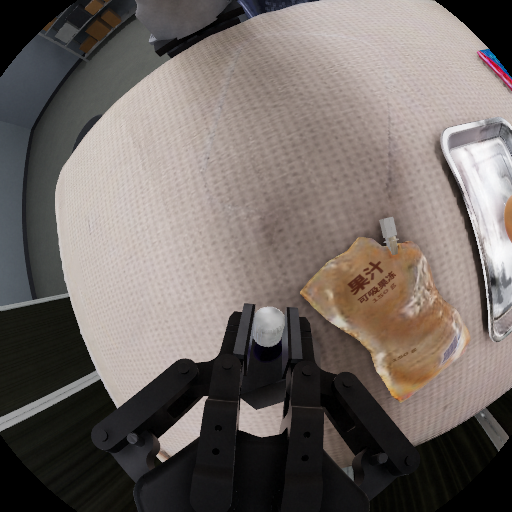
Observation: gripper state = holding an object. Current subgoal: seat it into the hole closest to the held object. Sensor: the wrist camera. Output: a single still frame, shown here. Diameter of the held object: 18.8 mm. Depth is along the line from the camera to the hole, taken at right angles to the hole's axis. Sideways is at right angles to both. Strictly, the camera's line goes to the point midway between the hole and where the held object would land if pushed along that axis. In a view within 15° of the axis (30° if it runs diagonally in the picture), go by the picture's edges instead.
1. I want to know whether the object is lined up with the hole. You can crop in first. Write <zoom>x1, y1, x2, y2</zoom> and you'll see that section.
<zoom>220, 300, 320, 400</zoom>
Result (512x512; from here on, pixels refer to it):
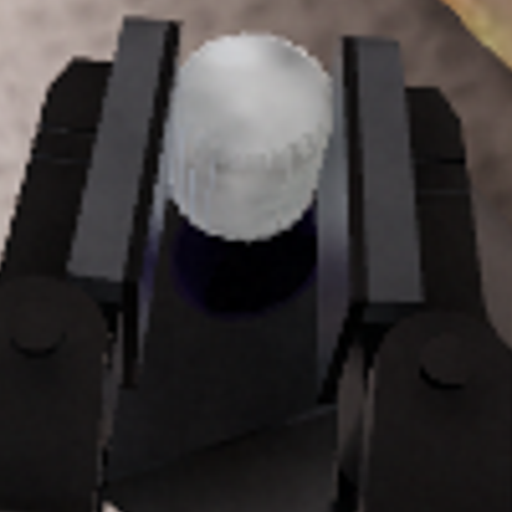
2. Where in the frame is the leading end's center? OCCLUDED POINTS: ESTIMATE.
[242, 177]
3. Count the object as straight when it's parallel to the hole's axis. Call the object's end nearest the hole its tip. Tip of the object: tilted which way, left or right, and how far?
16° to the left
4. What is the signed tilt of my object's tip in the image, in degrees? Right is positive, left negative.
-16°
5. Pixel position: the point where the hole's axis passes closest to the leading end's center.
[233, 222]
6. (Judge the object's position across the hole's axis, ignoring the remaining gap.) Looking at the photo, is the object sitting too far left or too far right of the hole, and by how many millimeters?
Too far right, 3.7 mm
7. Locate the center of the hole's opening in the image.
[248, 247]
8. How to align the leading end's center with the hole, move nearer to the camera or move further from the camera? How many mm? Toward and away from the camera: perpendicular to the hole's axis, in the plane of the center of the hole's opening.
Nearer, 5.7 mm
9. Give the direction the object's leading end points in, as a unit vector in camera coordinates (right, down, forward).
[-0.03, 0.76, 0.65]
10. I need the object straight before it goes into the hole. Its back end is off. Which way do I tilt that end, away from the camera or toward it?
Away from the camera.
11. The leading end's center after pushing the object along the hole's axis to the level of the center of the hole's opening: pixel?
[255, 203]
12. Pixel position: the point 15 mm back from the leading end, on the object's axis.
[250, 117]
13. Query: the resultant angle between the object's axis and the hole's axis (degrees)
22 degrees
